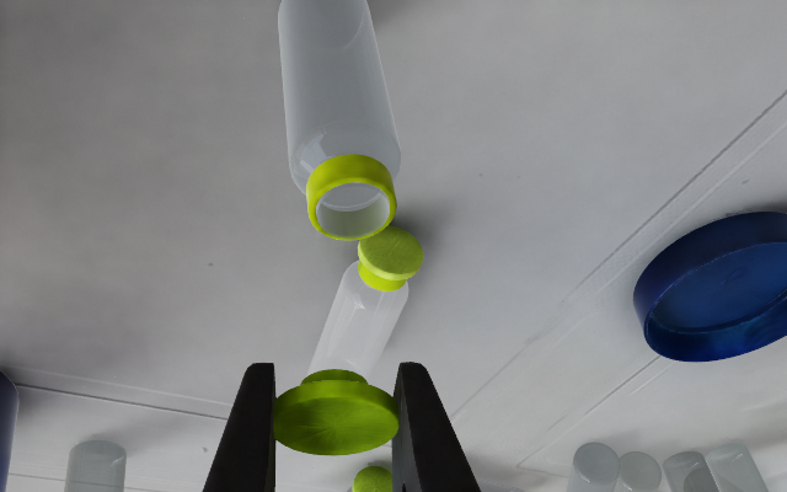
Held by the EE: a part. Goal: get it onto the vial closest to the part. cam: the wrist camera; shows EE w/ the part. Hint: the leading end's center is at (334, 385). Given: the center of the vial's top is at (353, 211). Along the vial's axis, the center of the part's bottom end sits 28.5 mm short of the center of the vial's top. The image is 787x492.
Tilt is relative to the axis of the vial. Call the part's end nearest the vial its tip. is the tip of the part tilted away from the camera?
no

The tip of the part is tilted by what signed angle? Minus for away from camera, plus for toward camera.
+4°

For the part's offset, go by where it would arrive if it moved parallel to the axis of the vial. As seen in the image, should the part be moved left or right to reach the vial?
Right

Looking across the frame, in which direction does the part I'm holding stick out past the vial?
To the left.

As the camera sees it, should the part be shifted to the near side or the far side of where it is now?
the near side

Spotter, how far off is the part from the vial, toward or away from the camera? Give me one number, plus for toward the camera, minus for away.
-4.7 mm

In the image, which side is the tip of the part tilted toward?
Right

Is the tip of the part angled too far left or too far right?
Too far right
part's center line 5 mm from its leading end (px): (334, 418)
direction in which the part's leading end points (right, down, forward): [-0.05, -0.78, 0.62]
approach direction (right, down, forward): [-0.15, -0.73, 0.67]
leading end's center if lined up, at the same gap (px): (377, 359)
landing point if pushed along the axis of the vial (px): (317, 237)
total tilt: 7°
